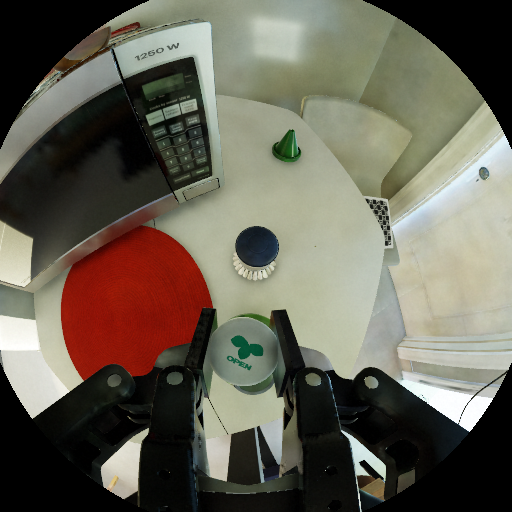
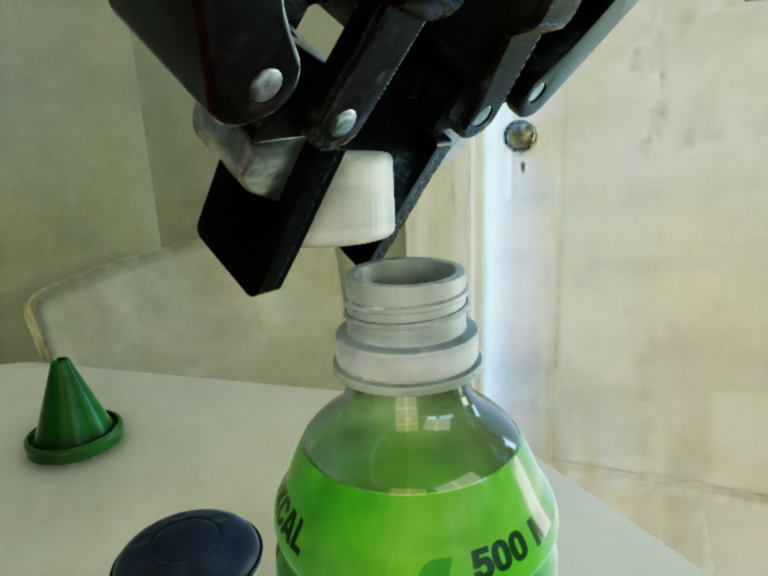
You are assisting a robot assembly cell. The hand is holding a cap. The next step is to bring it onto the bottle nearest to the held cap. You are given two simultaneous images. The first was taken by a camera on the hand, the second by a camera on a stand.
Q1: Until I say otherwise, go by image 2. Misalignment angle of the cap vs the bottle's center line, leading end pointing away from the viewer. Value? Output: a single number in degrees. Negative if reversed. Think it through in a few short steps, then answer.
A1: If it were straight, the cap would be seen about 79° from end-on
It's seen about 80° from end-on
Its tail end leans 80 - 79 = 1° away from the viewer, so its leading end points toward the viewer
So: -1

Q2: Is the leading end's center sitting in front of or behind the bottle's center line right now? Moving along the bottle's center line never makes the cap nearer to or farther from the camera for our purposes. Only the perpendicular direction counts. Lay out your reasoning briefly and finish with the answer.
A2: Image 2: leading end at (326, 235), bottle at (405, 270)
Image 1: leading end at (243, 346), bottle at (253, 374)
Let g be the gap along the axis, d the offset away from image 2's camera, and s the offset to the right in image 2
s ≈ -16.4 mm
In image 2 it looks 8.2 mm out along the axis: 0.97 g + 0.25 d + 0.02 s = 8.2
In image 1 it looks -2.8 mm across the axis (right is positive): 0.84 d + 0.54 s = -2.8
Solving: g = 6.9 mm, d = 7.2 mm
So: Behind
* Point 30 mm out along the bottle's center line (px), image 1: (257, 397)
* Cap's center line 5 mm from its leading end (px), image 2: (325, 212)
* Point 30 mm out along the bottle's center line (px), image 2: (400, 122)
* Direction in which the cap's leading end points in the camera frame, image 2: [0.03, 0.96, 0.26]
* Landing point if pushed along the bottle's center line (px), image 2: (328, 265)
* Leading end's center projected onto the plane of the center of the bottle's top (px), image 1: (243, 344)

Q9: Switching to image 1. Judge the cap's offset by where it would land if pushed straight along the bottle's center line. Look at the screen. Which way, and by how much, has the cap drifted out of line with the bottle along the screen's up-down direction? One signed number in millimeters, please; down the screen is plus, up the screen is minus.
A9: -17.1 mm

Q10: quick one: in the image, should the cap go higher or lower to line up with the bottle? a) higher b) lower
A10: b

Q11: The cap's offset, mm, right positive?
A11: -5.3 mm

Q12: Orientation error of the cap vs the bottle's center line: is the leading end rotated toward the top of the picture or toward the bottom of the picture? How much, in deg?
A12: 0°
